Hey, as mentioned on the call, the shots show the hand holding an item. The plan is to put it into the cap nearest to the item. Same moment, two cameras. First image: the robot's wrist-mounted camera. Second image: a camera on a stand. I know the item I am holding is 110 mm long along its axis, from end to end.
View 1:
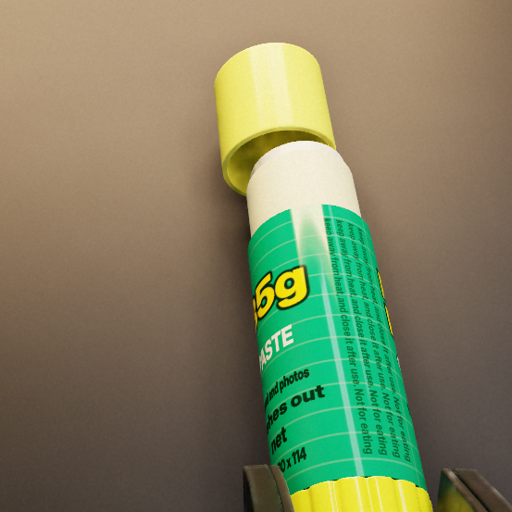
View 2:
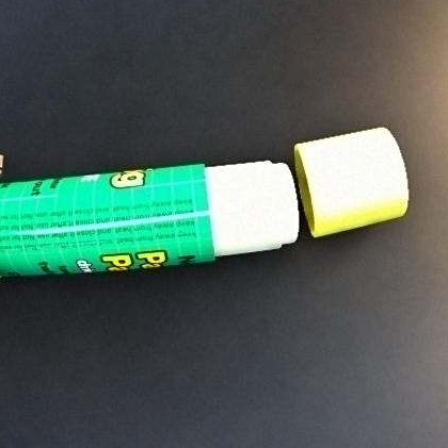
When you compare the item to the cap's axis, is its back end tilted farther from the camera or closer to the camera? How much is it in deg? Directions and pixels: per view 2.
closer, 7.3 degrees
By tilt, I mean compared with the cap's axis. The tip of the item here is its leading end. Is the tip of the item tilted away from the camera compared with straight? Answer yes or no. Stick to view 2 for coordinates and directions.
yes
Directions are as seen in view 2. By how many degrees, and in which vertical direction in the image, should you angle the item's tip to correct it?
4.5° up
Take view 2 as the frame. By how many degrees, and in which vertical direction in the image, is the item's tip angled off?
4.5° down
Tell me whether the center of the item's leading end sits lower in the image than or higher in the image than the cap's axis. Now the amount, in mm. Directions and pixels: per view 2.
lower, 3 mm
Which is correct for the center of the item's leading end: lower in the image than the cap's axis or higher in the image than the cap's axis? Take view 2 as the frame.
lower
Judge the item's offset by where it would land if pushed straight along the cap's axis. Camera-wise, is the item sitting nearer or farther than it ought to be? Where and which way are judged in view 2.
nearer
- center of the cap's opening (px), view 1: (279, 165)
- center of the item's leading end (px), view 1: (297, 176)
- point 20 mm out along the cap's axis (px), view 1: (288, 228)
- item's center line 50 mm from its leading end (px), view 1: (322, 331)
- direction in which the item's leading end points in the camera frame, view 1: [-0.02, -0.81, 0.58]
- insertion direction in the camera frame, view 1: [-0.05, -0.89, 0.46]
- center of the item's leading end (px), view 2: (289, 202)
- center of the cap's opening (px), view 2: (304, 191)
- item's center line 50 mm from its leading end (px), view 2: (126, 220)
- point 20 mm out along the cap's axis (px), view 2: (242, 204)
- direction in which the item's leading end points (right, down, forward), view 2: [0.99, -0.10, 0.12]
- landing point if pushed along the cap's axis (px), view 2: (307, 198)
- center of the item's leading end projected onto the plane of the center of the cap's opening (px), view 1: (294, 158)
